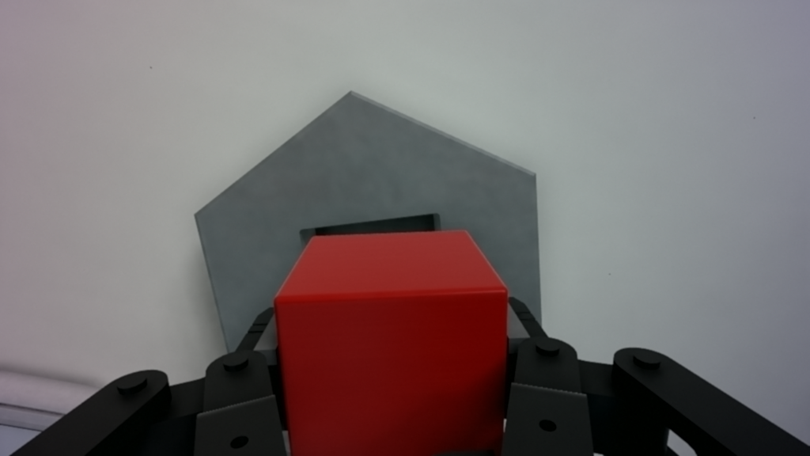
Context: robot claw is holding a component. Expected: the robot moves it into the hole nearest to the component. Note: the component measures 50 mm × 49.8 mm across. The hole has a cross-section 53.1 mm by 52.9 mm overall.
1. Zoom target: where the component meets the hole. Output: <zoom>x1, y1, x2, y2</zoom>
<zoom>240, 126, 570, 456</zoom>
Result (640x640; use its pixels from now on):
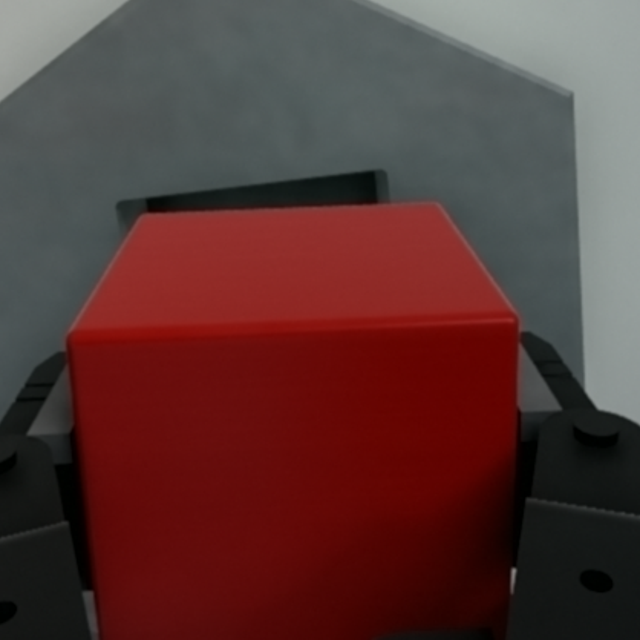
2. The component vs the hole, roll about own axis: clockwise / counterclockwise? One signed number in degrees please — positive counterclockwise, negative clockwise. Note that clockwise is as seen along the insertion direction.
-5
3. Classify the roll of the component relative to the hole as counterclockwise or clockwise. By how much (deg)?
5 degrees clockwise
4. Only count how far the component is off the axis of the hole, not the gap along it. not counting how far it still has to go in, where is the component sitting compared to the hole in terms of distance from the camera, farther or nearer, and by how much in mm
nearer, 4 mm
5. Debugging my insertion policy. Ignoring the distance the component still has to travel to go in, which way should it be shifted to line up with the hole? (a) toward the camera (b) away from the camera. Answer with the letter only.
b
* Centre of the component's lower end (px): x=296, y=345
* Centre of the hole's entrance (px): x=268, y=311
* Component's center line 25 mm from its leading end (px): x=298, y=418
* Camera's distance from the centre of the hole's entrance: 17.2 cm
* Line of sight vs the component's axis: 24 degrees
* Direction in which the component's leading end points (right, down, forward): [-0.04, -0.25, 0.97]
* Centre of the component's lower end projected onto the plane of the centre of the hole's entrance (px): x=294, y=295
